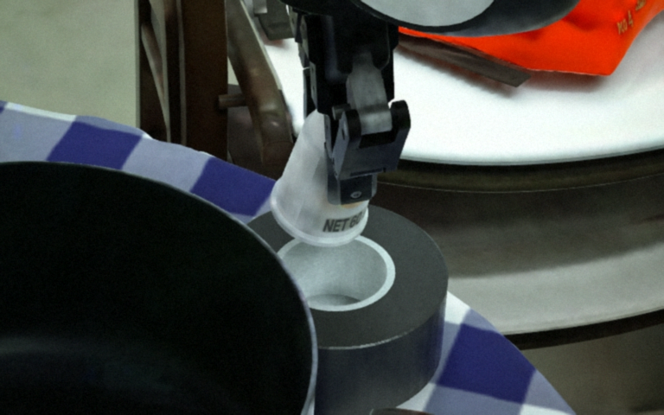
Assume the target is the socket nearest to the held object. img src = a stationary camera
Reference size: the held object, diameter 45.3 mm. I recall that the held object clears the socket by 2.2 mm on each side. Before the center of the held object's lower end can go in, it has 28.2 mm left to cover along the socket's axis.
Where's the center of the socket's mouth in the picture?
(333, 269)
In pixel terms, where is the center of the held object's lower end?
(318, 209)
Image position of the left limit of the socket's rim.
(279, 267)
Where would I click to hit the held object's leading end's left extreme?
(269, 200)
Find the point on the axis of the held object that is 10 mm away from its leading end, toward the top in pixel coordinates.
(323, 195)
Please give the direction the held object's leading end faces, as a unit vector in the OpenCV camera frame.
[-0.23, 0.65, 0.73]
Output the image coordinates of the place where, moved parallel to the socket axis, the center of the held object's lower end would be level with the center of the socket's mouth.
(316, 256)
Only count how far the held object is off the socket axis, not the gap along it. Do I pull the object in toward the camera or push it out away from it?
Pull it in toward the camera, 9 mm.
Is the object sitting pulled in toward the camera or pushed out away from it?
Pushed out away from the camera, 9 mm.
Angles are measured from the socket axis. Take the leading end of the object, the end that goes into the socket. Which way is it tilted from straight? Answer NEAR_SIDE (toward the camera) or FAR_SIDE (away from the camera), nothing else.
FAR_SIDE
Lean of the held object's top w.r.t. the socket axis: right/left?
right
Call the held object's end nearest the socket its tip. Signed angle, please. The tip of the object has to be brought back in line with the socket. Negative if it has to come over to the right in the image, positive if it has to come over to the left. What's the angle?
-12°
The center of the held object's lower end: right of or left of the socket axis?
left
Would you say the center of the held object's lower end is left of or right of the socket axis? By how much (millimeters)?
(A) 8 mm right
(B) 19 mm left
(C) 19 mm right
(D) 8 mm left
D
